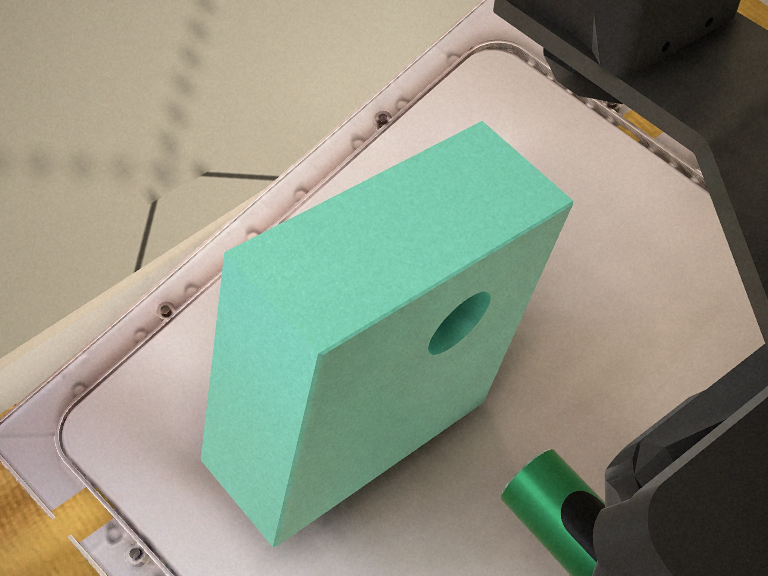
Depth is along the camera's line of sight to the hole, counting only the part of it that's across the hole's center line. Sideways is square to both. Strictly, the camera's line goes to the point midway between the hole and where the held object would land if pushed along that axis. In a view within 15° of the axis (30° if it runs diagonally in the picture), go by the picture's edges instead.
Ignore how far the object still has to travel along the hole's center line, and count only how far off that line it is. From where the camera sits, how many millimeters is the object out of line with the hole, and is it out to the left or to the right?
13.1 mm, to the left
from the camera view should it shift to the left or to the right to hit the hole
to the right
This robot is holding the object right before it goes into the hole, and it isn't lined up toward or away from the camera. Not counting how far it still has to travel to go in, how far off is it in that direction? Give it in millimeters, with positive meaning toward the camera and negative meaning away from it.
-1.3 mm
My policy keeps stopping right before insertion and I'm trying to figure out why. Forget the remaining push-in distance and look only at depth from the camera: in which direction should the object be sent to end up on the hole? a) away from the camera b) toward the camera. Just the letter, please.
b
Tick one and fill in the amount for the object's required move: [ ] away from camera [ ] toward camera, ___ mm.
Toward camera, 1.3 mm
